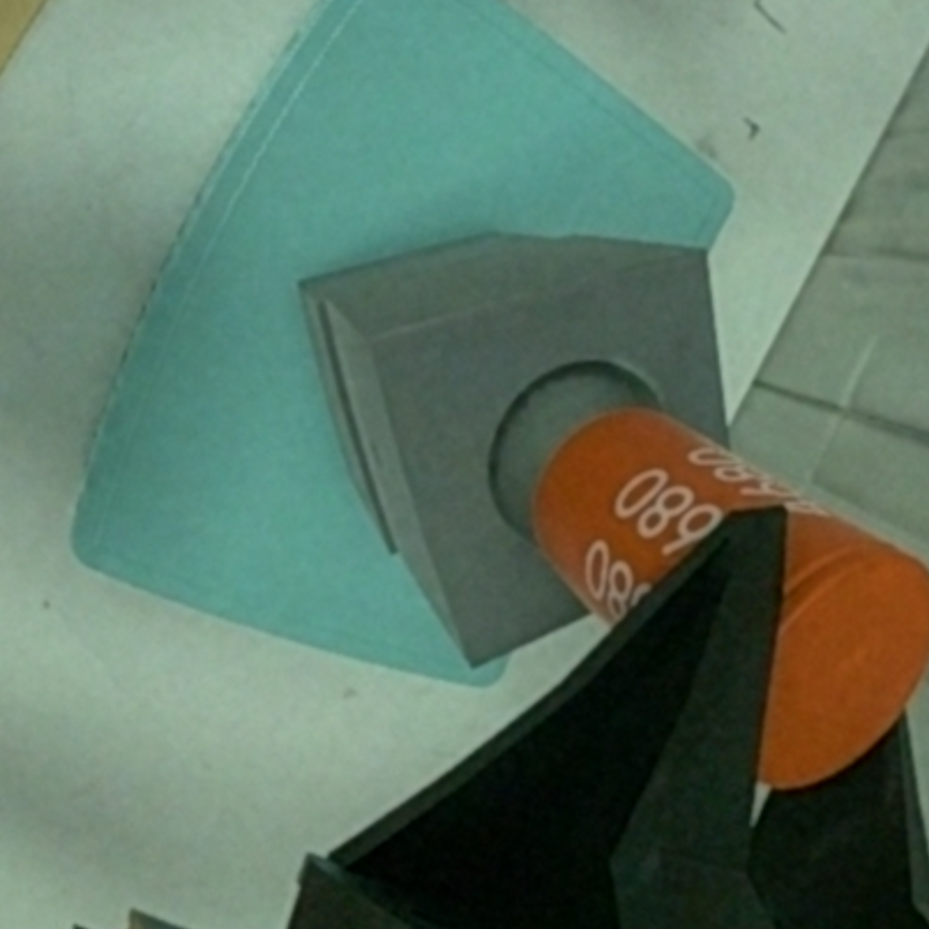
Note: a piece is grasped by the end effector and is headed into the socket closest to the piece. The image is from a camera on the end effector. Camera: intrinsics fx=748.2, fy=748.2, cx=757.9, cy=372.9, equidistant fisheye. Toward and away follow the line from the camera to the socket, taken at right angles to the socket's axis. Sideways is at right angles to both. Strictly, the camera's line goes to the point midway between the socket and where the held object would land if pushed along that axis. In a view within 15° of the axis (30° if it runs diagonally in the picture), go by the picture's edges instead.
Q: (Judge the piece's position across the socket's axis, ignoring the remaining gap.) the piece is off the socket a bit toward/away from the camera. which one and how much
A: away, 5 mm

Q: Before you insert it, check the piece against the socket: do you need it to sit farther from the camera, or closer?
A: Closer

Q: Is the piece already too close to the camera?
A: No

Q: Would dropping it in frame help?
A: No

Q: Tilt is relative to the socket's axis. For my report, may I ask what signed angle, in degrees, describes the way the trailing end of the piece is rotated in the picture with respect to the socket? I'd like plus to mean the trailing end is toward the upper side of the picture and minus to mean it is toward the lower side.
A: -3.6°

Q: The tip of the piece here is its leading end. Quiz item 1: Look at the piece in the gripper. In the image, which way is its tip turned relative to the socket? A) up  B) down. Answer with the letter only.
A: A

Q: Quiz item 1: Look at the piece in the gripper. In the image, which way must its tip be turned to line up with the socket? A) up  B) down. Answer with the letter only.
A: B
